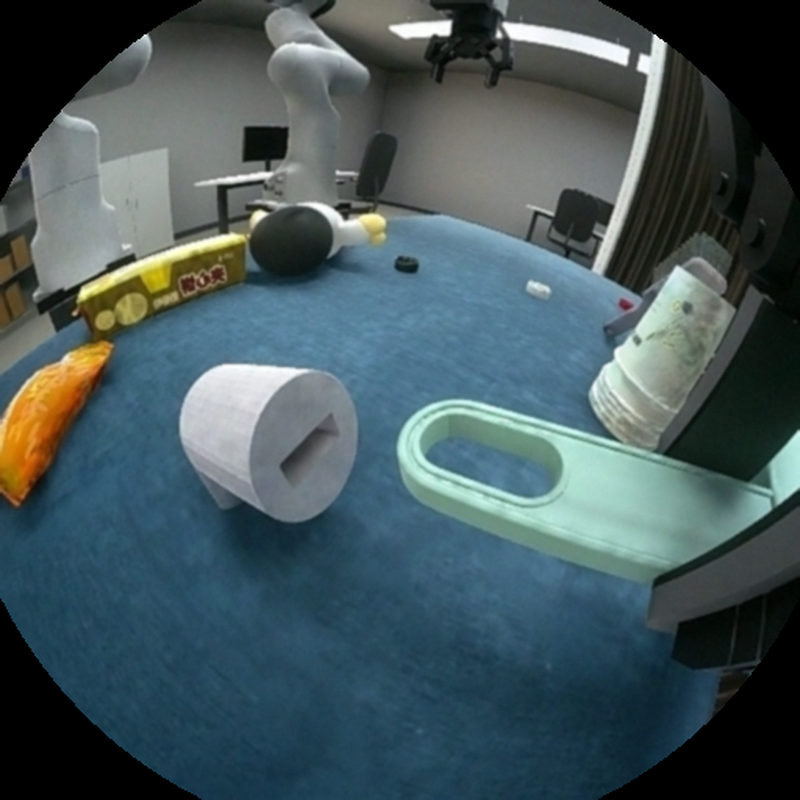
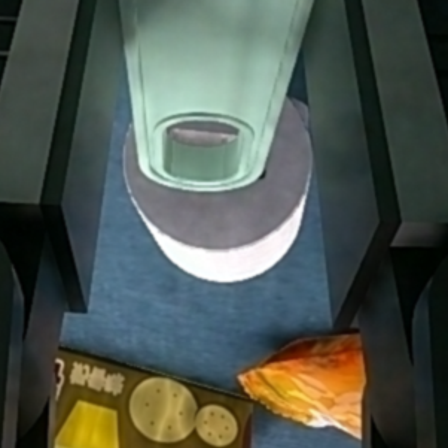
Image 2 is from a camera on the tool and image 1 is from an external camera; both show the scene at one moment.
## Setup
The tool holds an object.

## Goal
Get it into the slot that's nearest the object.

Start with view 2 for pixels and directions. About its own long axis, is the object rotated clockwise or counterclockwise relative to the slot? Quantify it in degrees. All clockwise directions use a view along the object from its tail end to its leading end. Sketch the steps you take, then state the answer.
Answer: Across its leading end, its midline runs from (169, 170) to (230, 173)
Matched to the slot, that would run from (169, 167) to (230, 176)
So it's rolled about 6° counterclockwise
Answer: Counterclockwise, 6°
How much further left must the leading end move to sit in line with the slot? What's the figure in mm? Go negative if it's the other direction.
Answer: -4.0
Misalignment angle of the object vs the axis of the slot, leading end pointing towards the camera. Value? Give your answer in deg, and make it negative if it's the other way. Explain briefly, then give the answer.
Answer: Leading end at (199, 171)
30 mm back along its center line: (206, 90)
If it were straight, that would be at (184, 113)
The difference has a component of 18.6 px away from the camera
At about 6.66 px/mm, that's 18.6 / 6.66 = 2.8 mm
Its tail end leans asin(2.8 / 30) = 5° that way, so its leading end points towards the camera
Answer: +5
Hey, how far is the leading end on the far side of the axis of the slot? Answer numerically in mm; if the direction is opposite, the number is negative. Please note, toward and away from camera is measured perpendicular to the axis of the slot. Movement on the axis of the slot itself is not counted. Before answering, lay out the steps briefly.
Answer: View 2: leading end at (199, 171), slot at (216, 153)
View 1: leading end at (407, 434), slot at (312, 449)
Let g be the gap along the axis, d the offset away from view 2's camera, and s the offset to the right in view 2
s ≈ -4.0 mm
In view 2 it looks -2.7 mm out along the axis: 0.29 g + 0.96 d + 0.04 s = -2.7
In view 1 it looks 15.8 mm out along the axis: 0.74 g + 0.64 d - 0.2 s = 15.8
Solving: g = 30.5 mm, d = -11.9 mm
Answer: -11.9
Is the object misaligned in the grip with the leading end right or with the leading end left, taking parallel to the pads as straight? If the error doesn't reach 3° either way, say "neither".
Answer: neither
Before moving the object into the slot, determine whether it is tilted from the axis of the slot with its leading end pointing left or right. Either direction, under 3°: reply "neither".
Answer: Left
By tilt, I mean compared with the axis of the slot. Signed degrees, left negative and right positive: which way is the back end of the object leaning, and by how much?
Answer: +7°
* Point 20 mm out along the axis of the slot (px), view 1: (376, 468)
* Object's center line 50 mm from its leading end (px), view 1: (667, 522)
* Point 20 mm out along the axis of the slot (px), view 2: (211, 122)
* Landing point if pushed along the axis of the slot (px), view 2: (209, 211)
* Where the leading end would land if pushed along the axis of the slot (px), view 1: (294, 411)
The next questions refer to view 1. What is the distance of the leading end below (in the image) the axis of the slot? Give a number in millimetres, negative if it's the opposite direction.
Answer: -8.1
